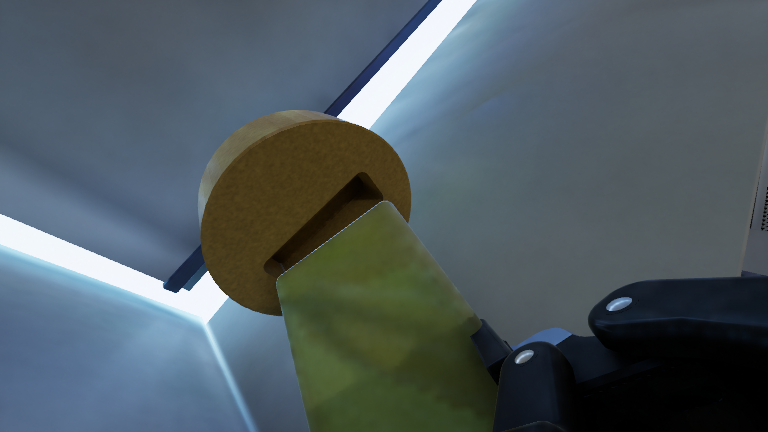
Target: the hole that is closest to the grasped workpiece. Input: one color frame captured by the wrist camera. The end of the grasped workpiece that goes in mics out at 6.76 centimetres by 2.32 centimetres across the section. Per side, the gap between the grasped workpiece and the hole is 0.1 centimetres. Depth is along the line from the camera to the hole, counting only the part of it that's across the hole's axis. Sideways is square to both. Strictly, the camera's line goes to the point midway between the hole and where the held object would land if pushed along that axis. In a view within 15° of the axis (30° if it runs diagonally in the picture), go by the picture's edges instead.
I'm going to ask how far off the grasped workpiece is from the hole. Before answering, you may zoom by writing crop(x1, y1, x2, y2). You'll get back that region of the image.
crop(150, 62, 520, 432)
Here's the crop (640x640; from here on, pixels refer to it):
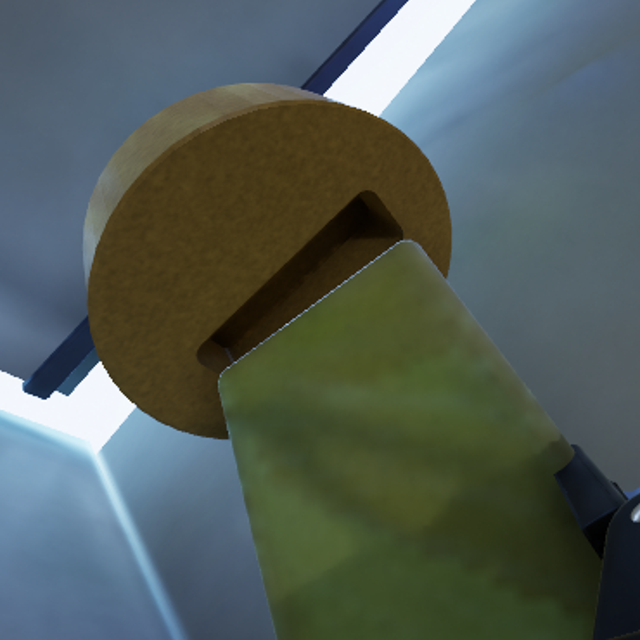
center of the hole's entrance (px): [308, 291]
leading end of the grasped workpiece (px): [328, 318]
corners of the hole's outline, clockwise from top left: [188, 357], [368, 183], [408, 237], [251, 393]
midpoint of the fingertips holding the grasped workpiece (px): [465, 575]
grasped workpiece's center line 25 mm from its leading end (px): [361, 387]
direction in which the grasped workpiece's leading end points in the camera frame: [-0.44, -0.63, 0.64]
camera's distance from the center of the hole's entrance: 14.3 cm
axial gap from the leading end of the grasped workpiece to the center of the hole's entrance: 10.2 mm
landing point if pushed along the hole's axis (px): [314, 302]
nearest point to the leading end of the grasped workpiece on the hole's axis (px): [322, 307]
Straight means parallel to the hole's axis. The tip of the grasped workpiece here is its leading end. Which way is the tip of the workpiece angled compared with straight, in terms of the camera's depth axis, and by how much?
Toward the camera, 10°
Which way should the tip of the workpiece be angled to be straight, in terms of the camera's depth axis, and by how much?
Away from the camera, 10°
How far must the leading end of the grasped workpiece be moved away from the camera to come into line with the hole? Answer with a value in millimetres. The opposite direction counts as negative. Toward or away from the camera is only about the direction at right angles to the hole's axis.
-4.7
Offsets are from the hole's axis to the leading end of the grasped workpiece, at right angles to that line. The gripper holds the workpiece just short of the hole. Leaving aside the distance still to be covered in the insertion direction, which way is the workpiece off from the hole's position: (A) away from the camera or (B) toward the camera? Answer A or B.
A
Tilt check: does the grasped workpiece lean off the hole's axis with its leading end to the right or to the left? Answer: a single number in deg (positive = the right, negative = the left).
+11
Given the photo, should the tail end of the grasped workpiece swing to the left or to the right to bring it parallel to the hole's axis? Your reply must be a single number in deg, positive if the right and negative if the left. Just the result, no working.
+11
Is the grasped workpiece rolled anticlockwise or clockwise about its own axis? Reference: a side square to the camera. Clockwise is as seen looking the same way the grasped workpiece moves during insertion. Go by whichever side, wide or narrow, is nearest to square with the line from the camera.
anticlockwise
